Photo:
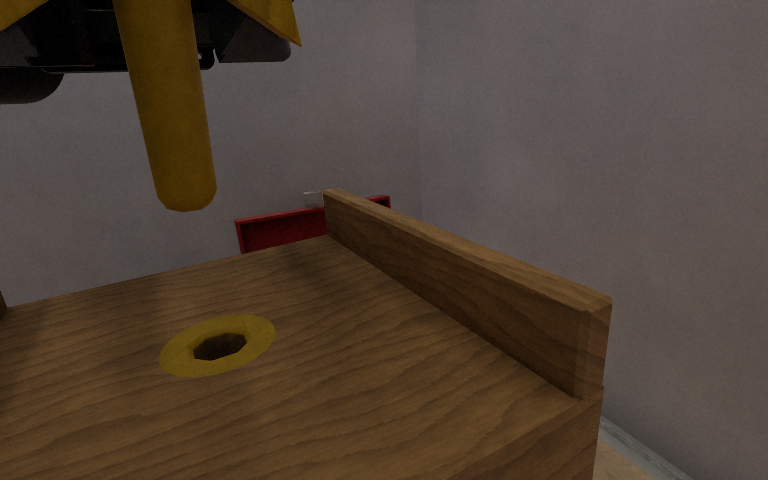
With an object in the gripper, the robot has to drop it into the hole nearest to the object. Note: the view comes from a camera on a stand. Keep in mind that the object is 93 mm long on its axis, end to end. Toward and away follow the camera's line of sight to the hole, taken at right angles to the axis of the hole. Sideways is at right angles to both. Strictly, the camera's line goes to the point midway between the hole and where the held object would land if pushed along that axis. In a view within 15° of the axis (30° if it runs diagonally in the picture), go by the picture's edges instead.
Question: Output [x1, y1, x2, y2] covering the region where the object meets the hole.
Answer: [20, 10, 490, 480]
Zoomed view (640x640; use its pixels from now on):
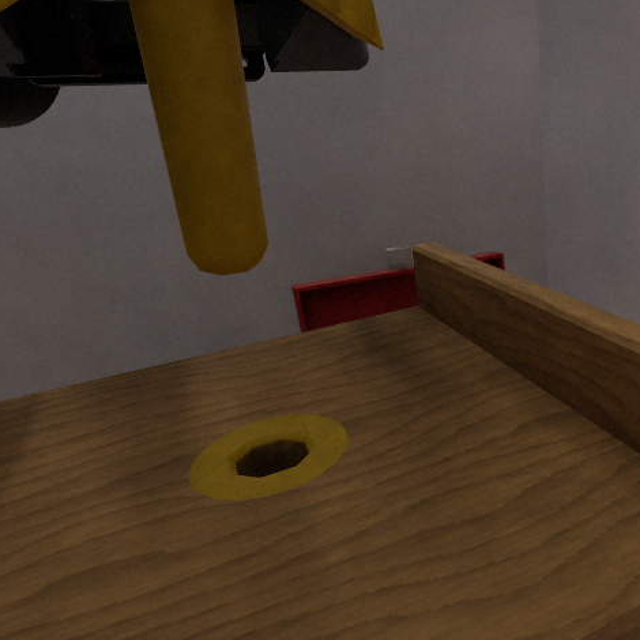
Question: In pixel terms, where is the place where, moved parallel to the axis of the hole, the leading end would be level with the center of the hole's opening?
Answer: (274, 460)
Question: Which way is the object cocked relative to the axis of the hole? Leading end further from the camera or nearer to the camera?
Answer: Further
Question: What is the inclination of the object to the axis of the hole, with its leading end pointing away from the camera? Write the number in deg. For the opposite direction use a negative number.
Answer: 15.0
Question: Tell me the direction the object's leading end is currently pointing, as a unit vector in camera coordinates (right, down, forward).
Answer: [-0.08, 0.84, 0.53]
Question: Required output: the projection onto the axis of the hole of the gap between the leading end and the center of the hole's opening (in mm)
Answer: 31.9
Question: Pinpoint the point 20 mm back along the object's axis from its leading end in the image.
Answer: (202, 114)
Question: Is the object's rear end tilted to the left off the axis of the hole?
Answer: No
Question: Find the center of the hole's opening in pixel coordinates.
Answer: (271, 452)
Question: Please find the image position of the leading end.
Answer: (230, 262)
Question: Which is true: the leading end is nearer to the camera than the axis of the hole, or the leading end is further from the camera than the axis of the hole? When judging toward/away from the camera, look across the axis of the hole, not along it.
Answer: Nearer
